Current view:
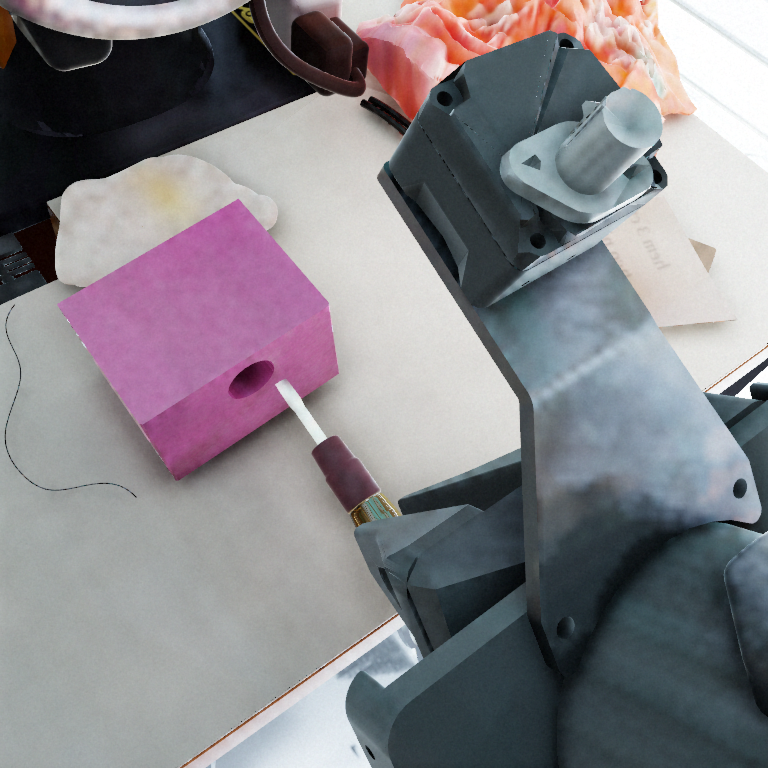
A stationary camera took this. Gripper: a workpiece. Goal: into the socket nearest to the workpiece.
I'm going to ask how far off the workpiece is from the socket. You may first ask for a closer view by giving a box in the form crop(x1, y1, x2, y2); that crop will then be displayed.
crop(200, 310, 370, 480)
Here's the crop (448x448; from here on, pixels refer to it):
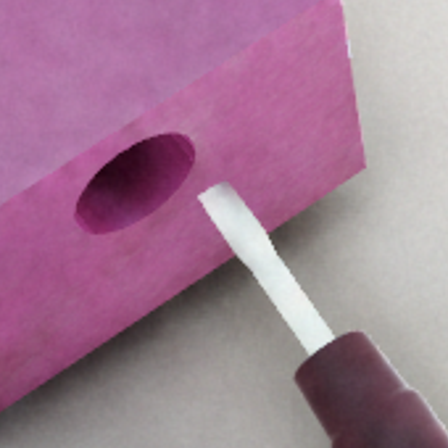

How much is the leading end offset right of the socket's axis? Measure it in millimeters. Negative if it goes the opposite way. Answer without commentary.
6.1

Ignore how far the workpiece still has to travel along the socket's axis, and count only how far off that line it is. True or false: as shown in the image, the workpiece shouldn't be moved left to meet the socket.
False

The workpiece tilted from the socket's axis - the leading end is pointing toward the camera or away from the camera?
toward

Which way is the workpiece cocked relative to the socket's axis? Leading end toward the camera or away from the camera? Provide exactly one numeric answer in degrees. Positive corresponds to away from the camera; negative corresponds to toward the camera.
-9.5

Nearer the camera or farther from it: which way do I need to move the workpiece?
Nearer the camera.

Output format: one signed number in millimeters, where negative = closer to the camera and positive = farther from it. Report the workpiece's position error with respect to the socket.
7.2

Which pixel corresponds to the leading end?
(212, 188)

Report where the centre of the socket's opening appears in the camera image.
(135, 184)

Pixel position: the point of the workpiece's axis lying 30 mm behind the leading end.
(369, 414)

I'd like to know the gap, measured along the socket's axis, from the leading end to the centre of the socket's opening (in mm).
2.2 mm

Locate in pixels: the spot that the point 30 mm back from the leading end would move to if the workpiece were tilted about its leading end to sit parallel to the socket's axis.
(375, 393)

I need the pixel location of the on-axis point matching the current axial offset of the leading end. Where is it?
(147, 199)

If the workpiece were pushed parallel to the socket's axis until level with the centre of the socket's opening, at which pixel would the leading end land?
(200, 173)
